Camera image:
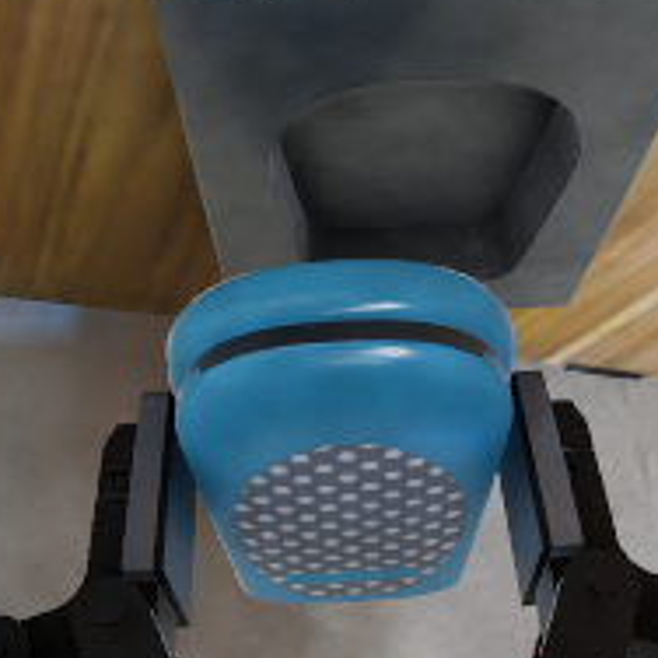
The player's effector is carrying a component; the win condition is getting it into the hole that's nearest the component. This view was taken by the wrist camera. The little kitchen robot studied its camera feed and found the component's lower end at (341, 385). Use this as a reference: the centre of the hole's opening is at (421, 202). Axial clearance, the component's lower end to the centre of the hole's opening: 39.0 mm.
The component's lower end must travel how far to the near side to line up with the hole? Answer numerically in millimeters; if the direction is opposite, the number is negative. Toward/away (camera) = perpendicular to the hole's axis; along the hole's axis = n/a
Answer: -2

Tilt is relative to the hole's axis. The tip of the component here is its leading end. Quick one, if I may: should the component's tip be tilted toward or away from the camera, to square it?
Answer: Toward

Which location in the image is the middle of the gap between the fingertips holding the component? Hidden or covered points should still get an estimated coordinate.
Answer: (344, 421)

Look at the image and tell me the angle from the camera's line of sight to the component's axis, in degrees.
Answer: 59°

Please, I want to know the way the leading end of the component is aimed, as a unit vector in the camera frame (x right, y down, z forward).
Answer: [-0.08, -0.86, 0.50]

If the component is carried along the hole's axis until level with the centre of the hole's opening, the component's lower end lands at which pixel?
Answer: (330, 205)
